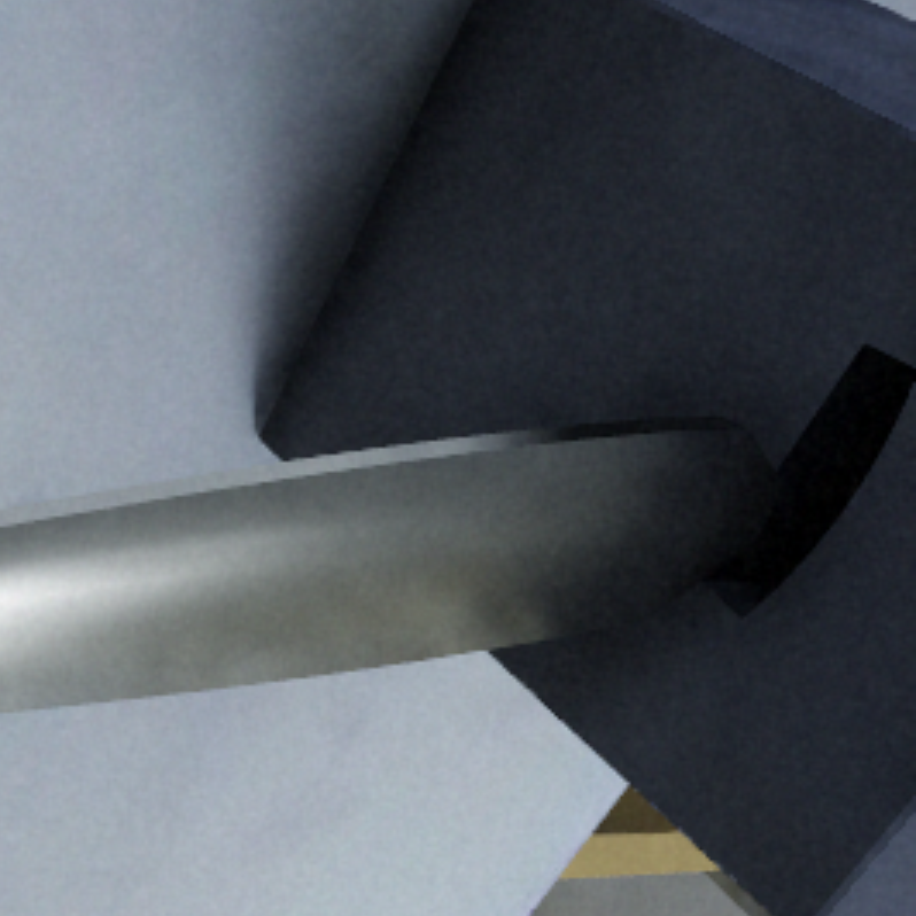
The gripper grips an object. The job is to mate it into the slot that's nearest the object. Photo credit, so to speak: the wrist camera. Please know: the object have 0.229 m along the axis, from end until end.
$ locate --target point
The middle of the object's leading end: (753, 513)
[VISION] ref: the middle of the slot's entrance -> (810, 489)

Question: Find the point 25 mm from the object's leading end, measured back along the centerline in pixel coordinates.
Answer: (461, 554)
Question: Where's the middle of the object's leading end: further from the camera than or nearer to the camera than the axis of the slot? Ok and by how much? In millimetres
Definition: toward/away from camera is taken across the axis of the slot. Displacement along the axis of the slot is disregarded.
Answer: 1.4 mm further
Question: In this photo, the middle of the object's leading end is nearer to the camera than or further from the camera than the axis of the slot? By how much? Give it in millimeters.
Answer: 1.4 mm further
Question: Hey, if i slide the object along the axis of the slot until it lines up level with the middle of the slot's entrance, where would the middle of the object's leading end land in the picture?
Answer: (787, 515)
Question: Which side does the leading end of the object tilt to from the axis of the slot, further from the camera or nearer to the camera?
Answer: nearer
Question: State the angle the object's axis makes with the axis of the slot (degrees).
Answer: 9
